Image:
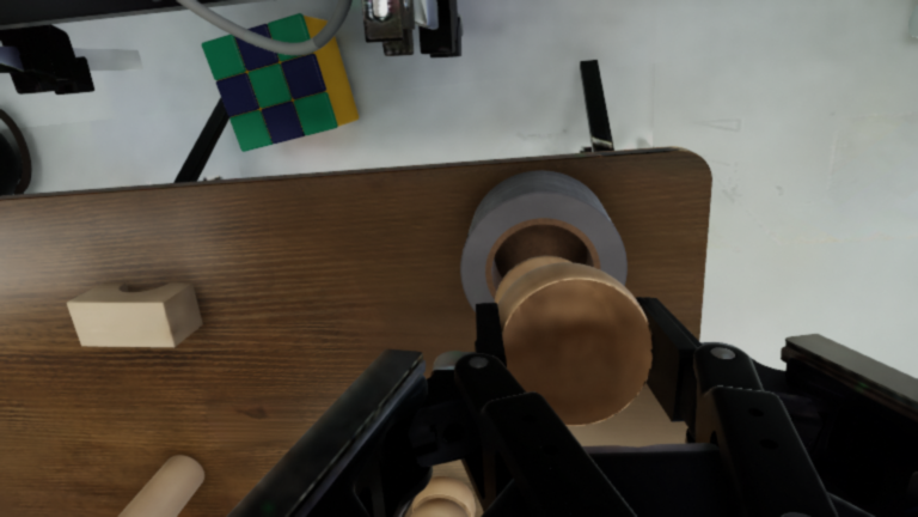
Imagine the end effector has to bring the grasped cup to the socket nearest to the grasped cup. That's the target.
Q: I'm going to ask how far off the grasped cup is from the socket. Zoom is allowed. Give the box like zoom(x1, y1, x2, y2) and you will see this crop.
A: zoom(420, 190, 710, 480)
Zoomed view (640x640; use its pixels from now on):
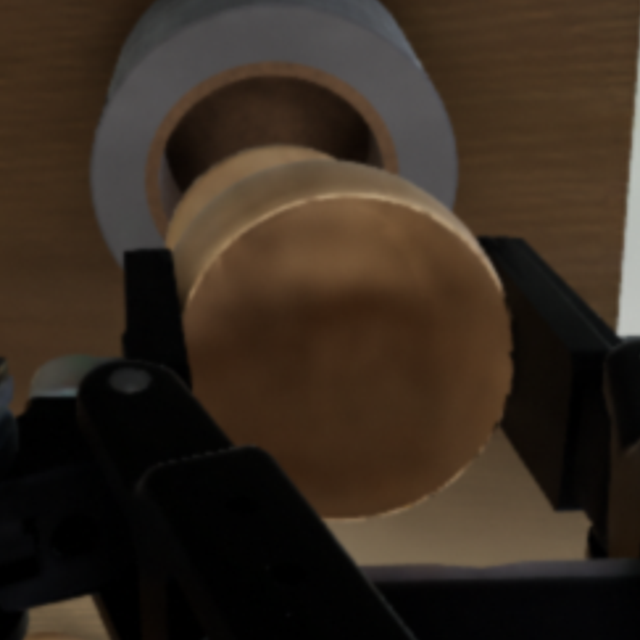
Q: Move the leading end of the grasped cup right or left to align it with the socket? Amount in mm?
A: 0.3 mm right
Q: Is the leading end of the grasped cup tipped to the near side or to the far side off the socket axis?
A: far side
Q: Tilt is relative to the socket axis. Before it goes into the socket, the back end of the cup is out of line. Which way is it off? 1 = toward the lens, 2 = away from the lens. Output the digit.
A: 1
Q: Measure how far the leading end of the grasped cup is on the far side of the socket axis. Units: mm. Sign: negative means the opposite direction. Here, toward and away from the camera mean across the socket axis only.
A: 0.1
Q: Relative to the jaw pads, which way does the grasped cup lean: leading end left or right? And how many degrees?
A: 0 degrees
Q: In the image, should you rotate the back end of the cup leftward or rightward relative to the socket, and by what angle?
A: Leftward, 7°
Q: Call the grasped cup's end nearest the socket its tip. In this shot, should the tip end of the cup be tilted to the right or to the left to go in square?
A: It should be tilted to the right.
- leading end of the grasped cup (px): (276, 255)
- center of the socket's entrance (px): (270, 182)
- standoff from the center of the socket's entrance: 34.3 mm
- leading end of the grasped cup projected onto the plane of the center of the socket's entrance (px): (269, 183)
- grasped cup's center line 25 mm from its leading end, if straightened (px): (283, 323)
